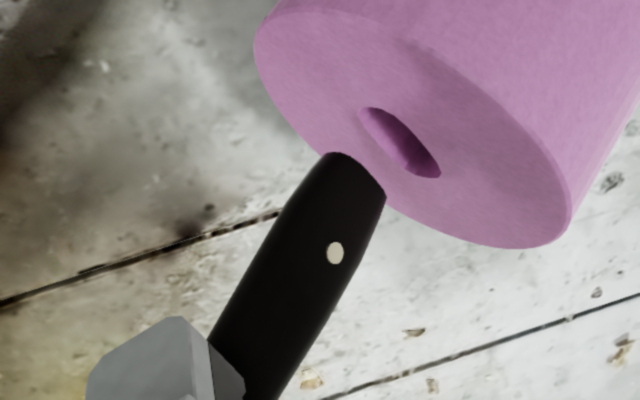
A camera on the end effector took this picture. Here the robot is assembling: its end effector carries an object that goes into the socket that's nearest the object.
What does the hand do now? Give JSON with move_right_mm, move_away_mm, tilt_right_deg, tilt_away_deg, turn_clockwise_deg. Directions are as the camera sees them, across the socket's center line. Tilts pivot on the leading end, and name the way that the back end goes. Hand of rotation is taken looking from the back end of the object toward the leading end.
{"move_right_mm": 2.9, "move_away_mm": -1.8, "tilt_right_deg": -2, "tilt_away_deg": 10, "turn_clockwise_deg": 0}
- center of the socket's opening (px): [399, 143]
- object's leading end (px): [360, 173]
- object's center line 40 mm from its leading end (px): [253, 344]
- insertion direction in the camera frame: [0.55, -0.78, 0.29]
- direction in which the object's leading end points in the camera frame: [0.48, -0.75, 0.46]
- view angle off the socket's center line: 66.2 deg
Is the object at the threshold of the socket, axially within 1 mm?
no
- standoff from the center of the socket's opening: 9.1 mm
